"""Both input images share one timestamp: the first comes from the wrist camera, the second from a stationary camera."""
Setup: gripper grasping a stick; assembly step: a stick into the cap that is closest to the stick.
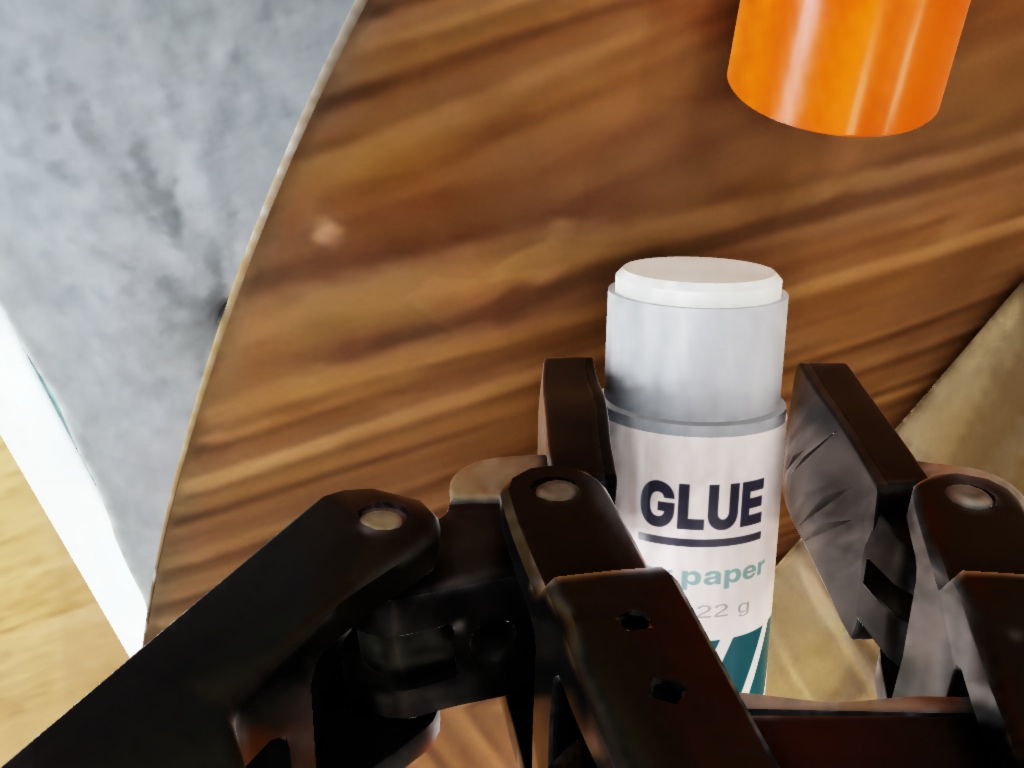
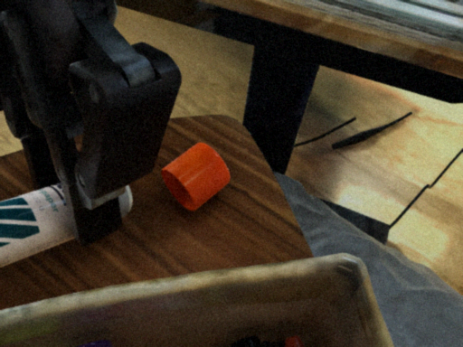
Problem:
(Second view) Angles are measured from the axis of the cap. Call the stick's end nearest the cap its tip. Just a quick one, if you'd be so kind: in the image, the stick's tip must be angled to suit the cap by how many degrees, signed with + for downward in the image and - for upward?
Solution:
-15°

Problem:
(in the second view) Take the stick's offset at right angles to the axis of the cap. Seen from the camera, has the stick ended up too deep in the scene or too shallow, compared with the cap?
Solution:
Too deep

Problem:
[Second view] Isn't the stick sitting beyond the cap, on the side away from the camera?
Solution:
Yes

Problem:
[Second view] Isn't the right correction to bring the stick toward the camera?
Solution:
Yes

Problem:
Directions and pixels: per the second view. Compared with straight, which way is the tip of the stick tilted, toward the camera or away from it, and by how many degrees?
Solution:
Away from the camera, 19°

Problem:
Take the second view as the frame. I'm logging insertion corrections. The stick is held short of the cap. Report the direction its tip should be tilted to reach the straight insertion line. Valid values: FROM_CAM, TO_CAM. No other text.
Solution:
TO_CAM

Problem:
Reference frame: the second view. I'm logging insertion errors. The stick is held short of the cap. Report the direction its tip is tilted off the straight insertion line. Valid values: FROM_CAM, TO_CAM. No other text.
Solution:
FROM_CAM

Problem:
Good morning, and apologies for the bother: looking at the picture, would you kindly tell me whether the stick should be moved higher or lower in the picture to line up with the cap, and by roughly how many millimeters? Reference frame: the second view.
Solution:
Lower, by 17 mm
